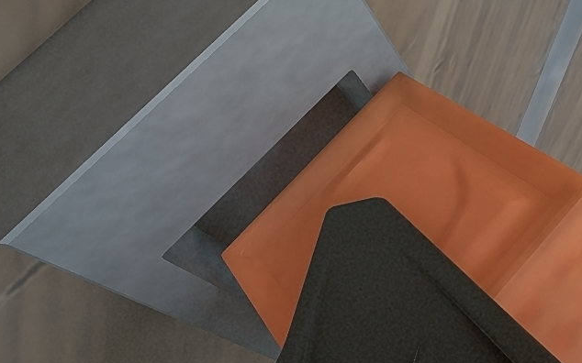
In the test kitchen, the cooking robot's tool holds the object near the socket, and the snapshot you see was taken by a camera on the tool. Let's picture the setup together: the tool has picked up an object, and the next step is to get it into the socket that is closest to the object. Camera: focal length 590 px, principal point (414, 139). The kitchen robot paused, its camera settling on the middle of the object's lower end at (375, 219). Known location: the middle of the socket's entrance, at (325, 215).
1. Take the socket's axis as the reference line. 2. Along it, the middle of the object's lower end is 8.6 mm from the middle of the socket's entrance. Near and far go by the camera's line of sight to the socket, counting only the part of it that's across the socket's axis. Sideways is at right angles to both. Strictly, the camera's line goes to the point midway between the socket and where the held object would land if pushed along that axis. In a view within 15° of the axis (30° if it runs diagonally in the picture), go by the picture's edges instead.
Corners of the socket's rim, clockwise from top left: (160, 257), (352, 68), (441, 186), (303, 332)
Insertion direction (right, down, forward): [-0.62, -0.47, 0.63]
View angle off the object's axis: 46.8 degrees
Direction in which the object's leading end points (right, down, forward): [-0.58, -0.40, 0.71]
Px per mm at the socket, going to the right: 4.2
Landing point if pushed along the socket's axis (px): (355, 200)

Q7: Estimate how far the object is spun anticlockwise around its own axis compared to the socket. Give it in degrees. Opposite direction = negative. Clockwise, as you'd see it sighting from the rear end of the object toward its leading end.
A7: 0.4

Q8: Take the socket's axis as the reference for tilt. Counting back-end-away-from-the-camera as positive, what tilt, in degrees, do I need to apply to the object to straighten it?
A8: 6.1 degrees

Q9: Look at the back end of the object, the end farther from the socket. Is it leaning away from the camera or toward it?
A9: Toward it
